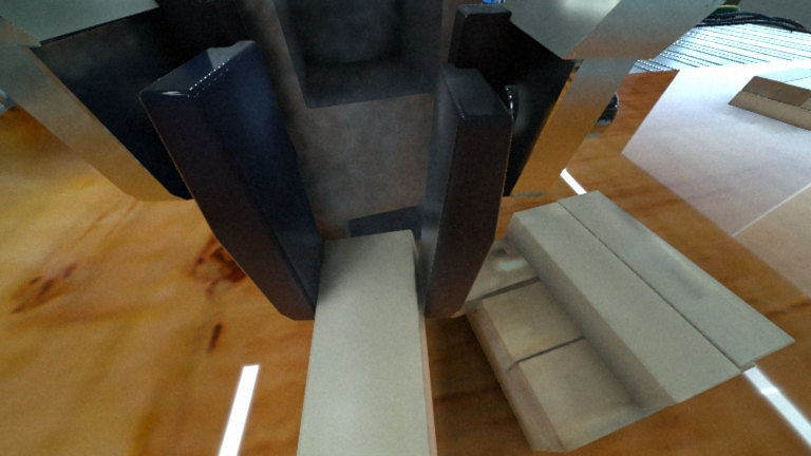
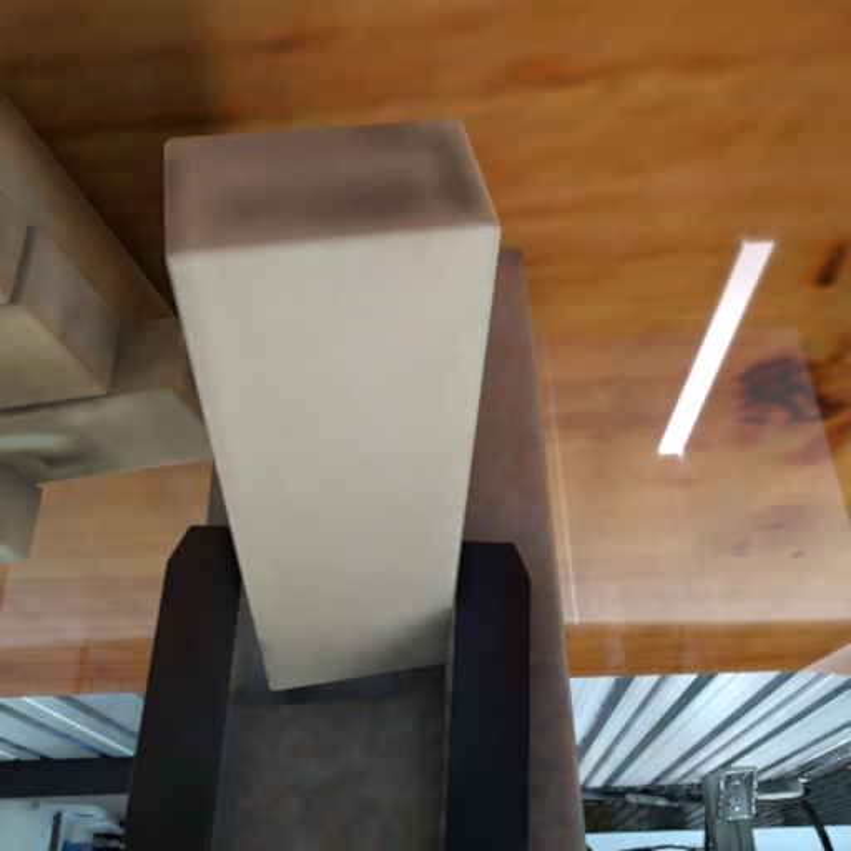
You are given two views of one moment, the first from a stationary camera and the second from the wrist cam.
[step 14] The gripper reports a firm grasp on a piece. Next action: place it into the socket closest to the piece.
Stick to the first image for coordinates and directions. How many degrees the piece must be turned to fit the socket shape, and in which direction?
10° clockwise
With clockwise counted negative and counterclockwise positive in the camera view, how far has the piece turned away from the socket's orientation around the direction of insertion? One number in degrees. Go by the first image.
+10°
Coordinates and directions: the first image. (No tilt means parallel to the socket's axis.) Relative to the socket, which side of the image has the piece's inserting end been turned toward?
Right
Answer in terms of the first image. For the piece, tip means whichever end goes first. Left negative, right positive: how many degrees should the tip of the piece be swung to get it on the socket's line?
-13°
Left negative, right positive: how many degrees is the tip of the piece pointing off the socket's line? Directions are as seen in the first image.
13°
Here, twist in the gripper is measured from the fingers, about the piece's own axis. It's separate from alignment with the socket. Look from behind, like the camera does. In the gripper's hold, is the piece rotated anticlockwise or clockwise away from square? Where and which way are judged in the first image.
It's rotated anticlockwise by 10 degrees.
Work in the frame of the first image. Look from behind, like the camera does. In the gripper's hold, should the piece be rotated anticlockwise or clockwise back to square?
It should be rotated clockwise by 10 degrees.
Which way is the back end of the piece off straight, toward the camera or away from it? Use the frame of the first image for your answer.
Away from the camera, by 9°.
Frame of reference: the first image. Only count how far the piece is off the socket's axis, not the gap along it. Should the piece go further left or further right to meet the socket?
right
